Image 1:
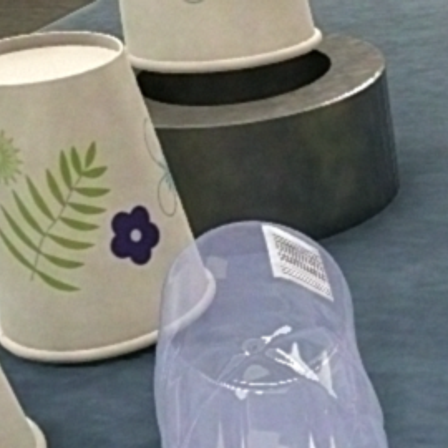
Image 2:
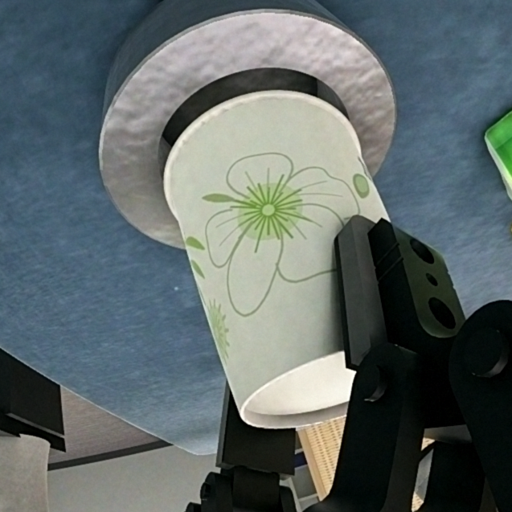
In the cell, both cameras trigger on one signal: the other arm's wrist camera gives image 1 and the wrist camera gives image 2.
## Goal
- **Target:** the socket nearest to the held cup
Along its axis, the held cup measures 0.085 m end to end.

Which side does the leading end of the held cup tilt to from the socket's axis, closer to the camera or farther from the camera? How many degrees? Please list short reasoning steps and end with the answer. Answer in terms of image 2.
Leading end at [264, 179]
50 mm back along its center line: [301, 284]
If it were straight, that would be at [306, 289]
The difference has a component of 5.7 px closer to the camera
At about 1.62 px/mm, that's 5.7 / 1.62 = 3.5 mm
Its tail end leans asin(3.5 / 50) = 4° that way, so its leading end points farther from the camera
Final answer: 4° farther

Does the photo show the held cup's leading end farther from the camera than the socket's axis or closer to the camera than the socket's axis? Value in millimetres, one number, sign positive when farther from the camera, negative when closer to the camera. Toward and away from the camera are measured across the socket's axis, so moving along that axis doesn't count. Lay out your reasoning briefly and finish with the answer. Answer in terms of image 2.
Image 2: leading end at [264, 179], socket at [257, 157]
Image 1: leading end at [220, 50], socket at [230, 72]
Let g be the gap along the axis, d the offset away from image 2's camera, and s the offset to the right in image 2
s ≈ -0.6 mm
In image 2 it looks 9.1 mm out along the axis: 0.65 g + 0.76 d = 9.1
In image 1 it looks 8.0 mm out along the axis: 0.96 g - 0.26 d - 0.09 s = 8.0
Solving: g = 9.4 mm, d = 4.0 mm
Final answer: +4.0

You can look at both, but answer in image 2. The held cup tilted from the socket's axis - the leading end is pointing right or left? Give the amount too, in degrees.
1° right
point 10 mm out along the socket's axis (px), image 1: [224, 45]
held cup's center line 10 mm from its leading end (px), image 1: [215, 22]
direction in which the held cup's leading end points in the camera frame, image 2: [-0.27, -0.82, 0.51]
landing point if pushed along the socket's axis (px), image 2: [258, 164]
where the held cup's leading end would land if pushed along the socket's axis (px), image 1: [225, 76]

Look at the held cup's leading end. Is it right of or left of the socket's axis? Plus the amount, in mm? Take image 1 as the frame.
1.9 mm left

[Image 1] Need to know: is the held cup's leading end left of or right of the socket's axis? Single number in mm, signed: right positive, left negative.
-1.9
